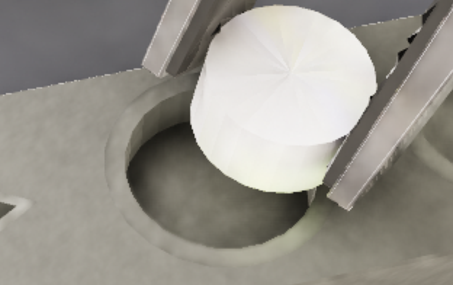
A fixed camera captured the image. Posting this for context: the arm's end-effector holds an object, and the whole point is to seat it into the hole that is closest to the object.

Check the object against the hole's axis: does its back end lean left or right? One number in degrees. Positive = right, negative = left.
3
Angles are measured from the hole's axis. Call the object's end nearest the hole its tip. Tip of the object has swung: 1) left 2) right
1
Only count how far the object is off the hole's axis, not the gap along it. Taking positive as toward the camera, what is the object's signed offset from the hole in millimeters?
-8.5 mm
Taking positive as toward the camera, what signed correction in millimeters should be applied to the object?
+8.5 mm
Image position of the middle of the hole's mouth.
(221, 164)
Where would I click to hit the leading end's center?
(270, 127)
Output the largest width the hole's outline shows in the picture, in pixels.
195 px
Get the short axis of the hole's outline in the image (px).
160 px
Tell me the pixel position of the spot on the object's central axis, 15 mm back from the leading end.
(289, 77)
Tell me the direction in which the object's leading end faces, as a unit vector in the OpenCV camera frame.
[-0.05, 0.51, 0.86]
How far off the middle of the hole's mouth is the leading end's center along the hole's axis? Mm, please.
2.0 mm
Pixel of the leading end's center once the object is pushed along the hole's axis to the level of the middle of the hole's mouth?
(269, 134)
